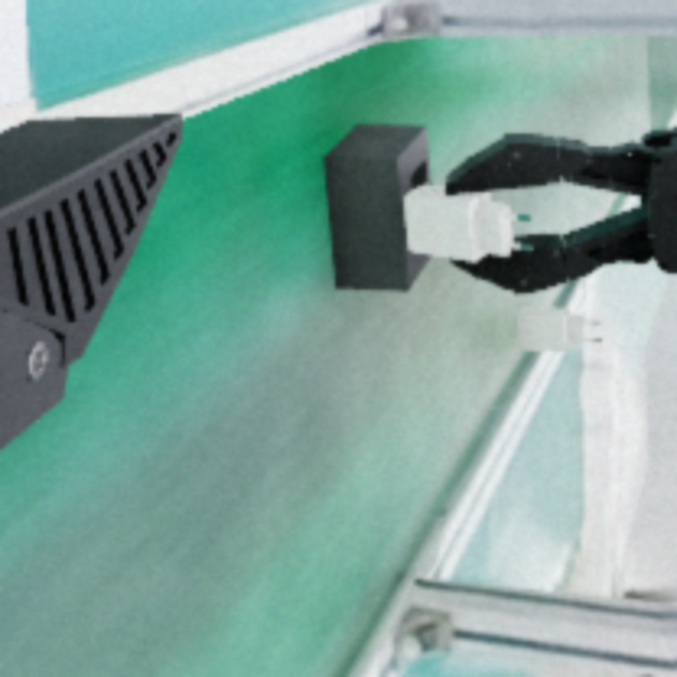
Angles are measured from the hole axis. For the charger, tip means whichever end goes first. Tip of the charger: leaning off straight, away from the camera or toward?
Away
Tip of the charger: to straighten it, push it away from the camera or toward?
Toward
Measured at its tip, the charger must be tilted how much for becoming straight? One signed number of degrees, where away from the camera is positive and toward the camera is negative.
-16°
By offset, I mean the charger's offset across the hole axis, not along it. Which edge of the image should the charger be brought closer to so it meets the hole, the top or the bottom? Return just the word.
top
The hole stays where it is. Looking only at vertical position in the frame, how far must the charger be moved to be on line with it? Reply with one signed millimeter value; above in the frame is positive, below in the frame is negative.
+13.0 mm
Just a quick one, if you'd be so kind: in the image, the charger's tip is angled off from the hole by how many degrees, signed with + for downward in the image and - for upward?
-4°
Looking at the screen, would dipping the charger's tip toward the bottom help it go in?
Yes
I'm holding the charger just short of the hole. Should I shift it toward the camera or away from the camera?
I should shift it away from the camera.
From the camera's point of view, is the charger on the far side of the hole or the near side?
The near side
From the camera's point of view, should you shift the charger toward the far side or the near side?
The far side
